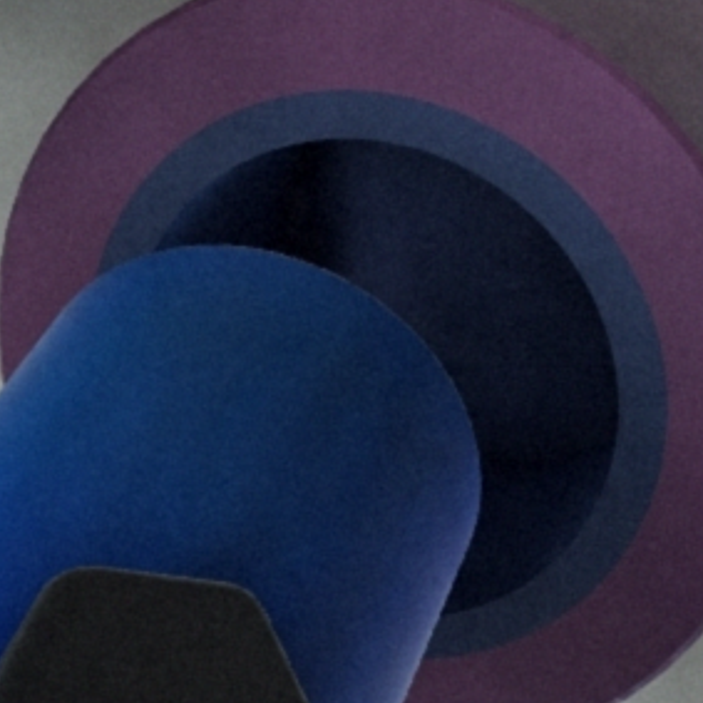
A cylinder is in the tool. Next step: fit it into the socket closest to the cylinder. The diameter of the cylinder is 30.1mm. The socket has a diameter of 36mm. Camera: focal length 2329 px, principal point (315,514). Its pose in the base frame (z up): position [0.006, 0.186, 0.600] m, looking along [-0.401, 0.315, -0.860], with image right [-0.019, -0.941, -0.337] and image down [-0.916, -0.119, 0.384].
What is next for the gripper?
Tilt the cylinder's tail end 3 deg to the left and 10 deg toward the top of the picture, pivoting on its leading end. Then guide it straight in.

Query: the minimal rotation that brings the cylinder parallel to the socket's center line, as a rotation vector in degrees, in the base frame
[-3, 10, 0]

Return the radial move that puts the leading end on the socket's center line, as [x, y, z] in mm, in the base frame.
[-1.7, -1.8, 0.0]

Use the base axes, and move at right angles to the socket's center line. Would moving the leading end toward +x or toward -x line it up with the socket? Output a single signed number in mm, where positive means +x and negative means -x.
-1.7

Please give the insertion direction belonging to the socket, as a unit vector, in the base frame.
[0.00, 0.00, -1.00]
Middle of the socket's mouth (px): (366,387)
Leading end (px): (253,449)
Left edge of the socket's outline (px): (130,357)
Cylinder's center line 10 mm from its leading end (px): (204,536)
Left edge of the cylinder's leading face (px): (35,427)
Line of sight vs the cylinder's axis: 37 deg
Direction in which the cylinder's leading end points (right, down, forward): [0.27, -0.55, 0.79]
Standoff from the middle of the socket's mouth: 17.2 mm
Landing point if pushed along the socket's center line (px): (341,361)
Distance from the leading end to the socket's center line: 2.5 mm
